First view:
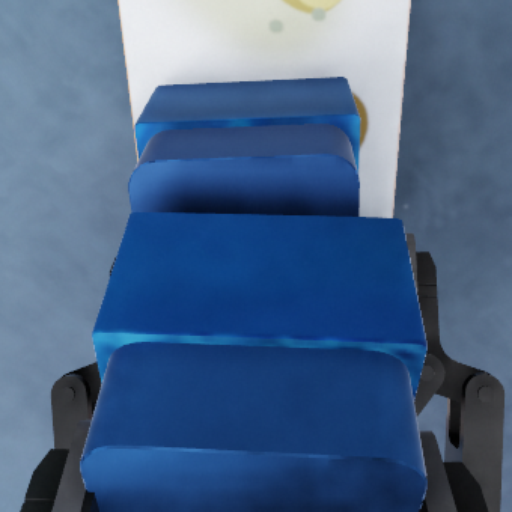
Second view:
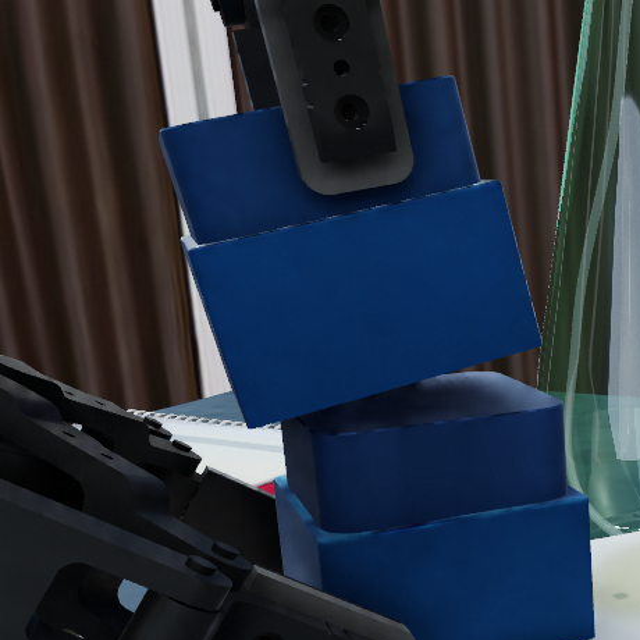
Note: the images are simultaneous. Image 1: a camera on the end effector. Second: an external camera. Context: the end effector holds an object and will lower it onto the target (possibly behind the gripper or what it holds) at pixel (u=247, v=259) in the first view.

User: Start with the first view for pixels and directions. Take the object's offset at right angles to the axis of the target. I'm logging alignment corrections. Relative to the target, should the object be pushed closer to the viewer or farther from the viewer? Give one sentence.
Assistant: It should be pushed closer to the viewer.

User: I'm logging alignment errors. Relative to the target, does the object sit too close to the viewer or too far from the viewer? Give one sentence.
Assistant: It sits too far from the viewer.

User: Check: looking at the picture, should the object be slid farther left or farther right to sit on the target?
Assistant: Farther left

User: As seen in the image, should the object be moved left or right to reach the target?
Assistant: Left

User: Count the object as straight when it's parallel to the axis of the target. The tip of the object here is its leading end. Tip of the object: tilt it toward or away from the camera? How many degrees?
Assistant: Away, 11°

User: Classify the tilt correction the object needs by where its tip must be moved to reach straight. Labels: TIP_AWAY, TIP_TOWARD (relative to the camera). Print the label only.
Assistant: TIP_AWAY

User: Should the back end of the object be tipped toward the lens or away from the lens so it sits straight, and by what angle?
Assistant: Toward the lens, 11°

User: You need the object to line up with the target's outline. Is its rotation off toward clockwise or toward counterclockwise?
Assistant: It's off toward clockwise.
